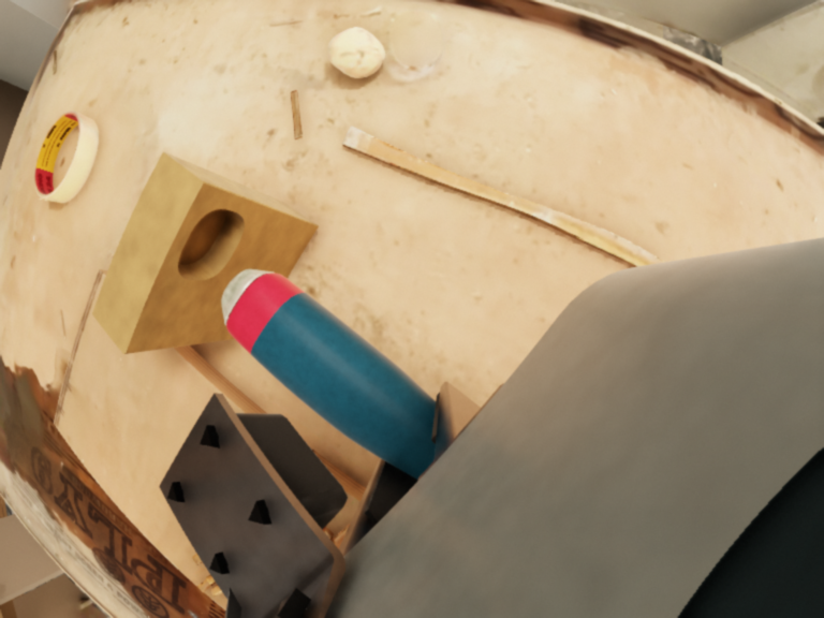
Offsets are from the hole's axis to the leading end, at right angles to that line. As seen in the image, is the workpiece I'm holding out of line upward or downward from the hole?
downward
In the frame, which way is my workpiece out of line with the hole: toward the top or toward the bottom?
bottom
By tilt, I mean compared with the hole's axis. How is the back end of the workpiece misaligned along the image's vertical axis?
Tilted down
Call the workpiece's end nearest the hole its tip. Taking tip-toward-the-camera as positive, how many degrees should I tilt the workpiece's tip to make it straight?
-9 degrees
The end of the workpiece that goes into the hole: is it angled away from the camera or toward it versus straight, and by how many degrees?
Toward the camera, 9°
